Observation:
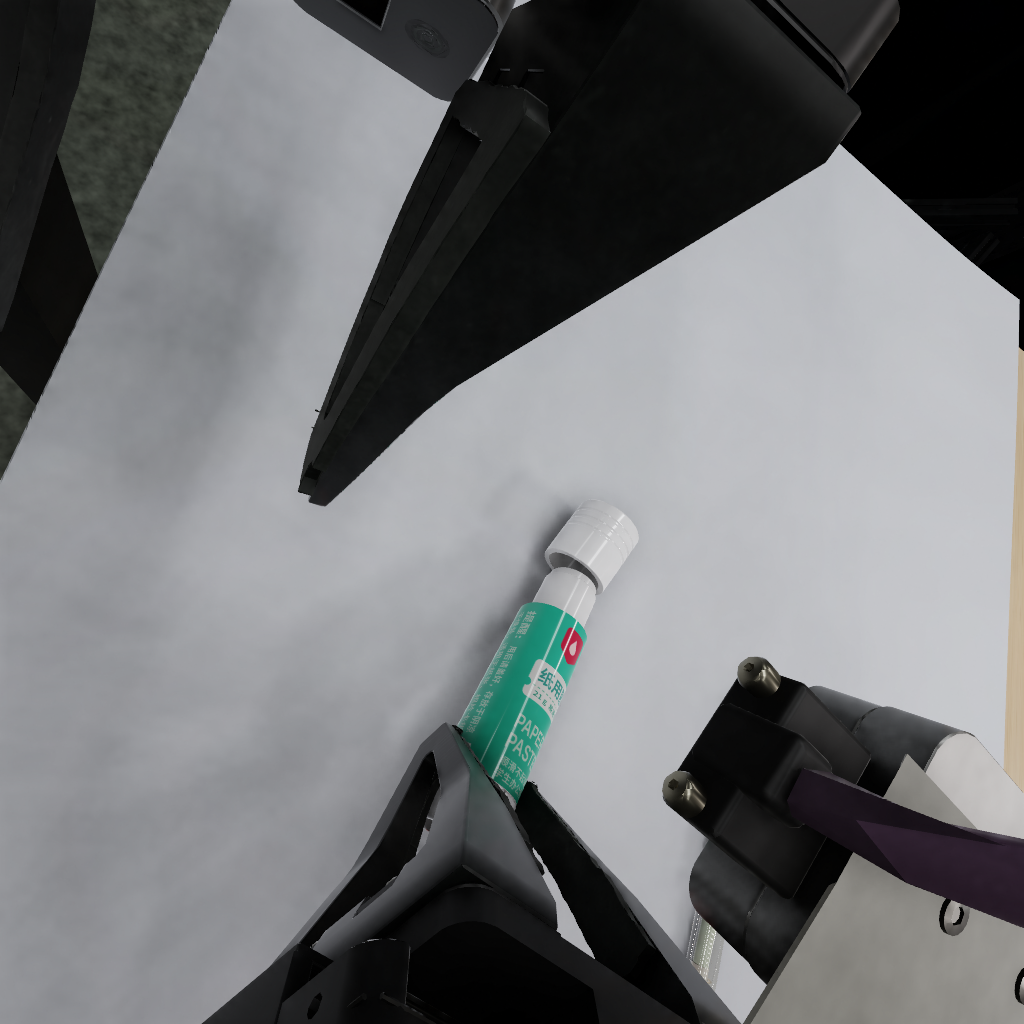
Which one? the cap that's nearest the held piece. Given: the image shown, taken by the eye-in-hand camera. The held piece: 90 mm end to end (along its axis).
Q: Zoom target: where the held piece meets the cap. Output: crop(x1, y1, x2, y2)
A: crop(410, 480, 720, 790)
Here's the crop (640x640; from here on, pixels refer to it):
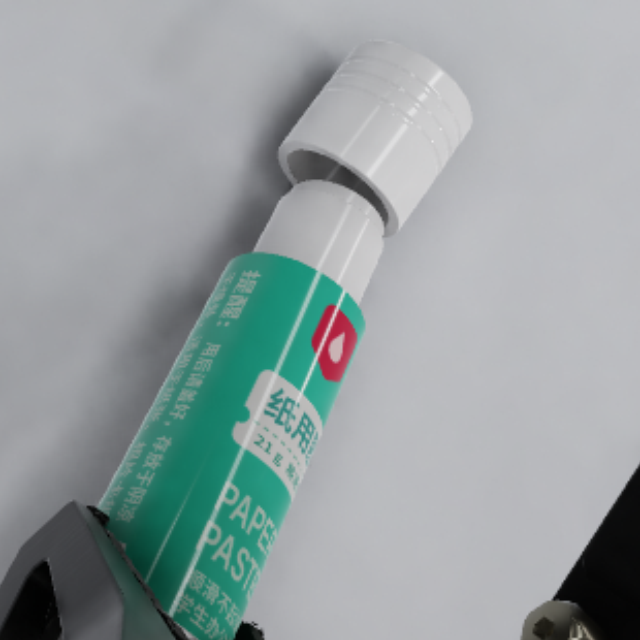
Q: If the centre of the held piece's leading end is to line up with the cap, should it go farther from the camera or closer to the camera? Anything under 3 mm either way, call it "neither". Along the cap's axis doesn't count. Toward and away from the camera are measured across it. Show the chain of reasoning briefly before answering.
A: Leading end at x=336, y=214, cap at x=336, y=190
Gap along the axis ≈ 3.5 mm
Pushed straight in, it lands at x=346, y=199
Its miss has a component of 1.2 px farther from the camera
Scale that way ≈ 2.19 px/mm
Offset = 1.2 / 2.19 = 0.5 mm
Answer: neither
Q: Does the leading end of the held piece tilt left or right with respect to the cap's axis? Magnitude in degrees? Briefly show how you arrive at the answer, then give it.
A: Leading end at x=336, y=214
50 mm back along its center line: x=214, y=466
If it were straight, that would be at x=162, y=455
The difference has a component of 47.3 px right
At about 6.65 px/mm, that's 47.3 / 6.65 = 7.1 mm
Its tail end leans asin(7.1 / 50) = 8° that way, so its leading end points left
Answer: 8° left
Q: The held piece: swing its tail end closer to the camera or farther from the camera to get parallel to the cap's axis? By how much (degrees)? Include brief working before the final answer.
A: If it were straight, the held piece would be seen about 68° from end-on
It's seen about 56° from end-on
Its tail end leans 68 - 56 = 12° closer to the camera, so its leading end points farther from the camera
Answer: 12° farther
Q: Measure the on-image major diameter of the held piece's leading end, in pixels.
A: 102
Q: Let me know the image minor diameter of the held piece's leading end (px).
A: 57
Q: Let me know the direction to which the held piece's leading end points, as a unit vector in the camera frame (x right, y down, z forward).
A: [0.42, -0.67, 0.61]
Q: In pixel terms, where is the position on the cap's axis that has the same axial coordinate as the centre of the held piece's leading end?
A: x=326, y=205
